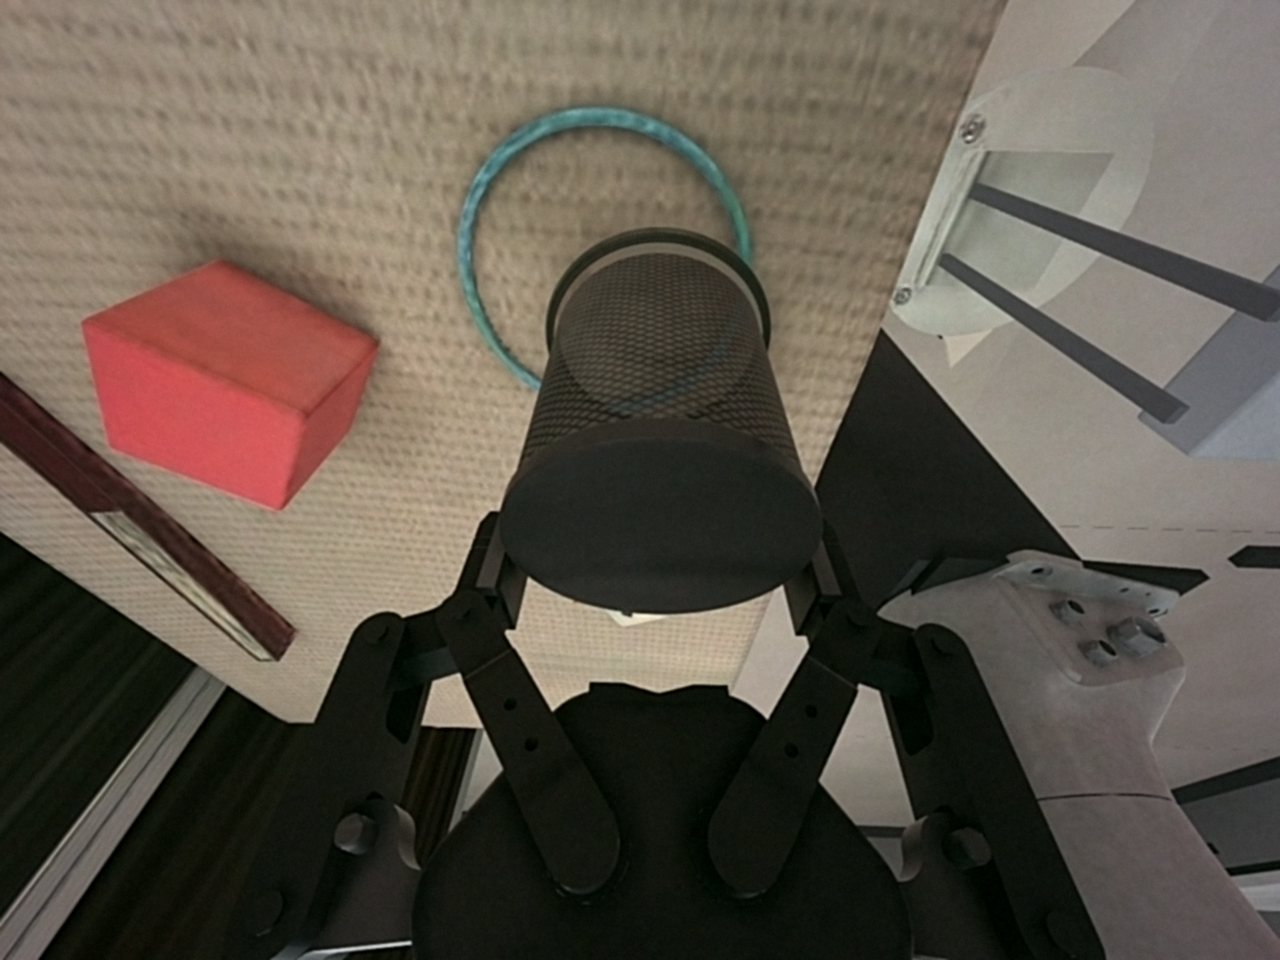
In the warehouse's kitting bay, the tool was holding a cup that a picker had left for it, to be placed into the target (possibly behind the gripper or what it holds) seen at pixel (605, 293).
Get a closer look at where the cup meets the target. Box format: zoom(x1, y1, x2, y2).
zoom(220, 0, 980, 760)
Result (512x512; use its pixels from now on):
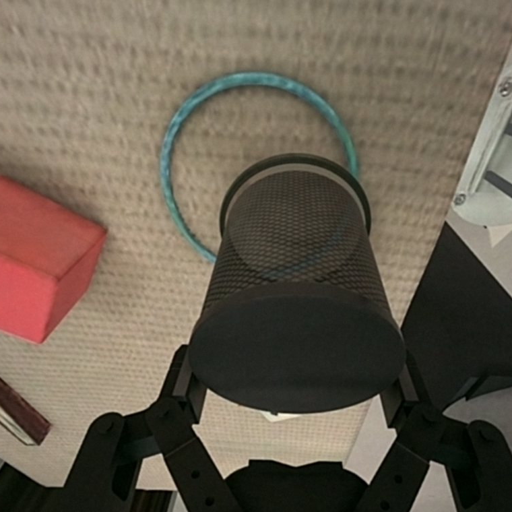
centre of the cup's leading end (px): (294, 230)
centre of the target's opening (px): (259, 197)
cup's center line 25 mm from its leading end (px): (294, 256)
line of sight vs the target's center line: 21°
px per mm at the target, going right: 1.5
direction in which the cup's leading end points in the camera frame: [0.03, -0.76, 0.64]
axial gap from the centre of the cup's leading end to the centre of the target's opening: 31.8 mm
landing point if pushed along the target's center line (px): (294, 209)
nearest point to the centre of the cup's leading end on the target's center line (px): (254, 217)

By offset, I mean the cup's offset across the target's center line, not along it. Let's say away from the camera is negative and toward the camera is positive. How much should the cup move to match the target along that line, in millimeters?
+5.1 mm

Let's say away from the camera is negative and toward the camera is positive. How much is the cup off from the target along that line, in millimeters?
-5.1 mm

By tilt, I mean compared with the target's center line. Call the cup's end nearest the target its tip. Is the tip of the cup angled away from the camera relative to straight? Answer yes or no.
no

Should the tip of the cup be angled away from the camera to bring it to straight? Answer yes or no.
yes
